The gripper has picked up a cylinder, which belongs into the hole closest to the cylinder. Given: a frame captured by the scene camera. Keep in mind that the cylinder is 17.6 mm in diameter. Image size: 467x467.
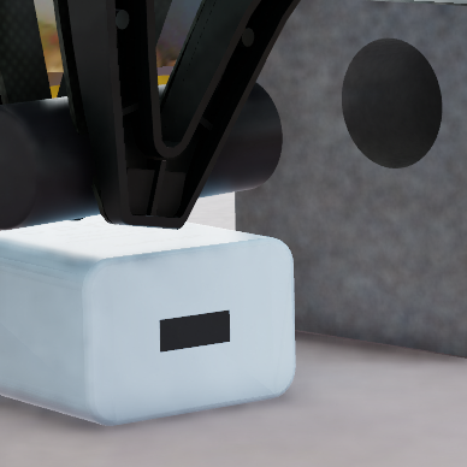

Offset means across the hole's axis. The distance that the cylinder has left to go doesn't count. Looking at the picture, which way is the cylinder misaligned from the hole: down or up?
Down
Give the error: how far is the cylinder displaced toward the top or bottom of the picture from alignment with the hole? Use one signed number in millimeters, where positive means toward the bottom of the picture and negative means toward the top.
+1.4 mm
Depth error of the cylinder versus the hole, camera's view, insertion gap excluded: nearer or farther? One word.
farther
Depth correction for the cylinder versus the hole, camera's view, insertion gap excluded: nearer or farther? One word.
nearer
